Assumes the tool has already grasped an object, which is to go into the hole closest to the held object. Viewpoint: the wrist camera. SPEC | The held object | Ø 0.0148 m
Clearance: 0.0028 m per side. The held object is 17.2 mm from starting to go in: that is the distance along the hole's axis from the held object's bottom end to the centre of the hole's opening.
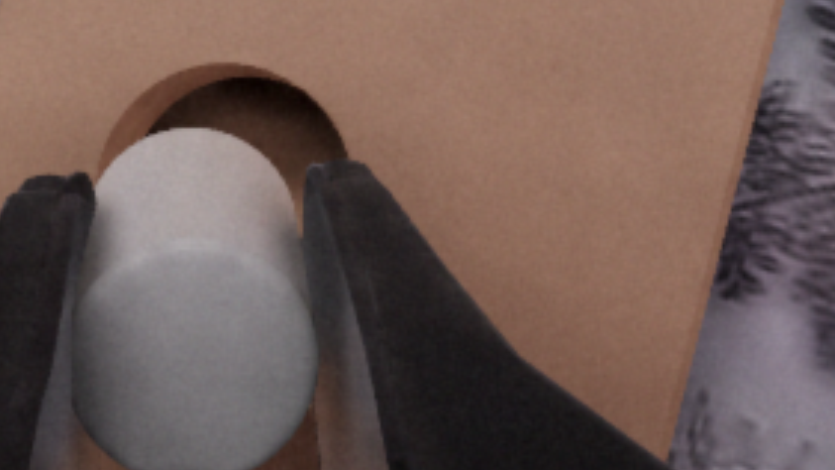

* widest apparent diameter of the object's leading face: 211 px
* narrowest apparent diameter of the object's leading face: 205 px

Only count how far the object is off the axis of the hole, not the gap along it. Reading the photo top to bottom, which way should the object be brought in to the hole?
Toward the top

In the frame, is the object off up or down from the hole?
down
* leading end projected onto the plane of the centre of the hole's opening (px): [224, 232]
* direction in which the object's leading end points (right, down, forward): [-0.03, -0.10, 0.99]

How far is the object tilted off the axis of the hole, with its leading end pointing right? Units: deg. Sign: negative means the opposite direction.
-8

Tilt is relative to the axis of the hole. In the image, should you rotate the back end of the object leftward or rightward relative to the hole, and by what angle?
Leftward, 8°
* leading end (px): [191, 230]

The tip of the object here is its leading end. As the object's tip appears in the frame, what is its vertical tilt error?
Tip tilted up

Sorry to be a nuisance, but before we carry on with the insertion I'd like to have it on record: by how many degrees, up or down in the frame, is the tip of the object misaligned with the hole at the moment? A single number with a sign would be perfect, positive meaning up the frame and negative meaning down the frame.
+16°
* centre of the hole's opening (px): [223, 193]
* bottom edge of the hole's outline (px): [223, 327]
